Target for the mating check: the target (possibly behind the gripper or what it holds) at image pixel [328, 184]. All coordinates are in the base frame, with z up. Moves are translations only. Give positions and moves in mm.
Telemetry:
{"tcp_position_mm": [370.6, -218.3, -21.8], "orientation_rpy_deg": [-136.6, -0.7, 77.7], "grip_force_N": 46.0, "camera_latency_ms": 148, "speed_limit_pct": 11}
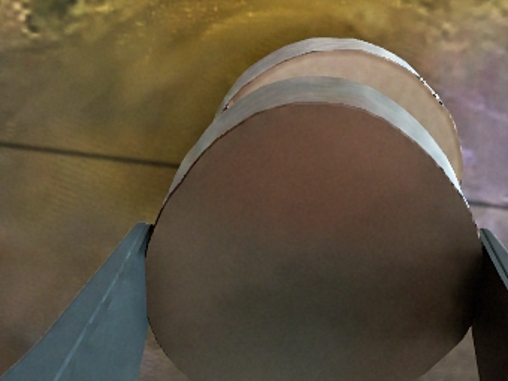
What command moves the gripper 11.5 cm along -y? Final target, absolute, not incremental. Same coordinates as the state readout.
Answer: [370.6, -333.3, -21.8]
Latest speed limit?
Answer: 11%
